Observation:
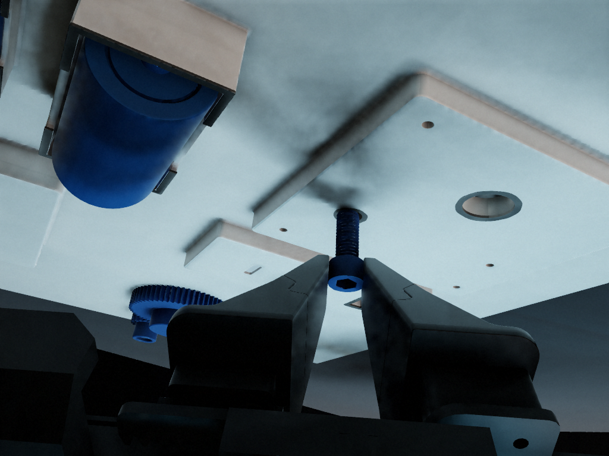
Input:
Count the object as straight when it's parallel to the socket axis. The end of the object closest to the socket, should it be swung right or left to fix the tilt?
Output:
It should be swung right.
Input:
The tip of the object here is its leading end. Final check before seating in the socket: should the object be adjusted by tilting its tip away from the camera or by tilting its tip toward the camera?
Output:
It should be adjusted by tilting its tip 6.8° toward the camera.
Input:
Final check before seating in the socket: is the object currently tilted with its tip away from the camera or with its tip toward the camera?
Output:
It is tilted with its tip 6.8° away from the camera.
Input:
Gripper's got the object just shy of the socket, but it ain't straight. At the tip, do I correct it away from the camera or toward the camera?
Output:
Toward
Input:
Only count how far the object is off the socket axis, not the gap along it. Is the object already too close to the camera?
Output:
Yes
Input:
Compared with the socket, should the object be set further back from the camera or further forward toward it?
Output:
Further back
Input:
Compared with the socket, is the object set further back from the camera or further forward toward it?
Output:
Further forward
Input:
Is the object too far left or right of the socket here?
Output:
left
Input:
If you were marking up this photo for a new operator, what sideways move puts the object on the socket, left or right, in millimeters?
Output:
Right, 0.9 mm
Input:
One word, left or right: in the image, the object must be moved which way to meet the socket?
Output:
right
